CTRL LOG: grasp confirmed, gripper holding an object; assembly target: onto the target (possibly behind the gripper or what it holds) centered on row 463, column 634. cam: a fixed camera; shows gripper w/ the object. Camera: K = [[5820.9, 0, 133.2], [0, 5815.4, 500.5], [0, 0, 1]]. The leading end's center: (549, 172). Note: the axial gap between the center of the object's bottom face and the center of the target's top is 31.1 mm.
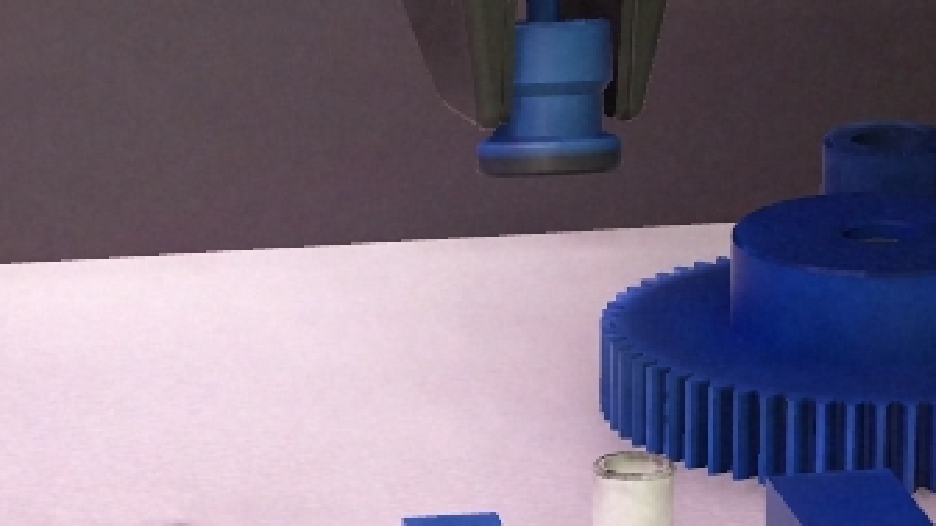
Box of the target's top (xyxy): [592, 450, 676, 476]
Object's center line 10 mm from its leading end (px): (545, 71)
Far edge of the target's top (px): (633, 450)
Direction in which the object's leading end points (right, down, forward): [0.05, 0.99, 0.10]
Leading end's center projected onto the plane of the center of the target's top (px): (549, 470)
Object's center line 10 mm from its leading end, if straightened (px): (550, 74)
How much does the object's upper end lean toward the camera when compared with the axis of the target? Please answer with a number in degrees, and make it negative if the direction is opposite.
-12.6
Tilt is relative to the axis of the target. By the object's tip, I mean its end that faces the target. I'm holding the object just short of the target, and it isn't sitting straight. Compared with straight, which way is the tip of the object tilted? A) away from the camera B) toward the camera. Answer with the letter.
B
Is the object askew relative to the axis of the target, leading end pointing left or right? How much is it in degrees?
2.5° right
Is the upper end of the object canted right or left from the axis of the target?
Left
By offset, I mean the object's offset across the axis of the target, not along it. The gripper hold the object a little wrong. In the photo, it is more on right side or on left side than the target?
Left side
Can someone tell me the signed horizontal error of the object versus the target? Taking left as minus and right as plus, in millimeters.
-9 mm
